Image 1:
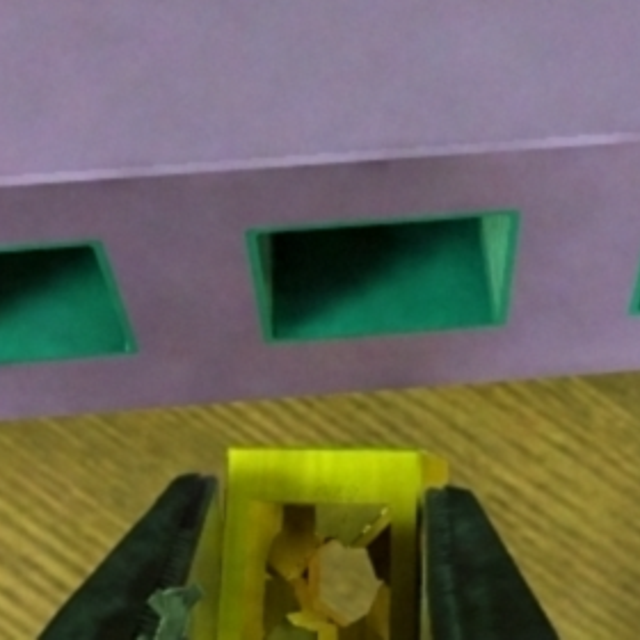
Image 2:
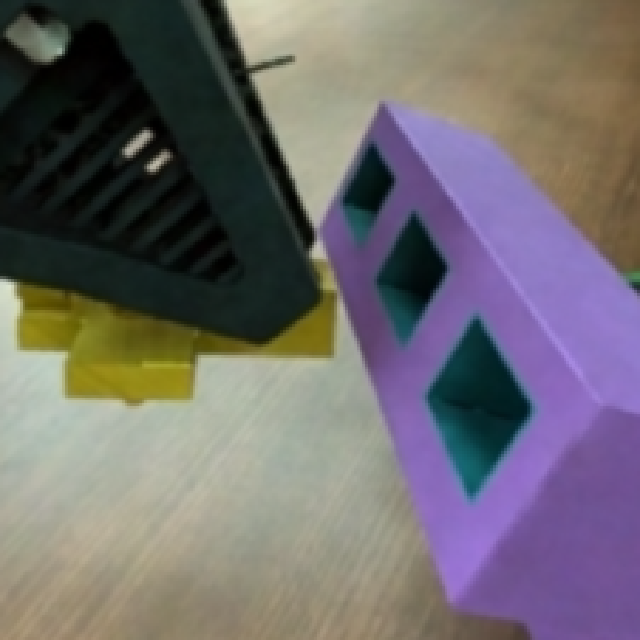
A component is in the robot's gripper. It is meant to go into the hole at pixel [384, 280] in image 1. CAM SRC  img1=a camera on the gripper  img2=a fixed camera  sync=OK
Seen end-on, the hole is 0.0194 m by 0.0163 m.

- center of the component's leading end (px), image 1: (342, 452)
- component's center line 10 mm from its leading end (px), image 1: (337, 579)
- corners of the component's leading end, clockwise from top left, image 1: (226, 445), (420, 447), (448, 458), (274, 455)
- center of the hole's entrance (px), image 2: (408, 275)
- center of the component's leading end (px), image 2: (330, 307)
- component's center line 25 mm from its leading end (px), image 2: (195, 303)
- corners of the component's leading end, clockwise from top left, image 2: (328, 259), (337, 290), (333, 359), (324, 321)
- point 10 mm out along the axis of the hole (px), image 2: (358, 260)
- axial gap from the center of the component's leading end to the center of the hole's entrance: 8.3 mm
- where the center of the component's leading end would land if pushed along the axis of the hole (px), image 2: (370, 318)
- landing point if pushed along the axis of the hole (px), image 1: (336, 363)

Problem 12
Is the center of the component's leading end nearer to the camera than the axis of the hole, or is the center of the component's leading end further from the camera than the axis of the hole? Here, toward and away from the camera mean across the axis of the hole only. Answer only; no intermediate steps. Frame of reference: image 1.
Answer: further

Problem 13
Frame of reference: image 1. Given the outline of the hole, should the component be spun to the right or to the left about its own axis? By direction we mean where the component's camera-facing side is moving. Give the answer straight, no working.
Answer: right

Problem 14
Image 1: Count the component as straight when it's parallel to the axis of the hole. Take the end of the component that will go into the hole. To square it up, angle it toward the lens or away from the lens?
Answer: Away from the lens

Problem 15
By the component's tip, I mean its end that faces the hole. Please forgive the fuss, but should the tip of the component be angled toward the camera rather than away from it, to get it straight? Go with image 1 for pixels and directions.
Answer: No

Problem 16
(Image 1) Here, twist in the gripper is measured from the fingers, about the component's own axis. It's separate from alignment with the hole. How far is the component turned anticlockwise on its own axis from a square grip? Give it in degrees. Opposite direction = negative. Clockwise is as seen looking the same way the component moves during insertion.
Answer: 12.3

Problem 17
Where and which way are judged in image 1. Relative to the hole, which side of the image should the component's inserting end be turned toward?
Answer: Left

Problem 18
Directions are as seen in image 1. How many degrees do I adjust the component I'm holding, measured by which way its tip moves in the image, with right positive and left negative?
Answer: -6.2°

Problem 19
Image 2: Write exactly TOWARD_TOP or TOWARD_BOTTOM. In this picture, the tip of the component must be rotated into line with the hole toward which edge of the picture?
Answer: TOWARD_BOTTOM

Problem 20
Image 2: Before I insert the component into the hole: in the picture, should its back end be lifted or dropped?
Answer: Lifted
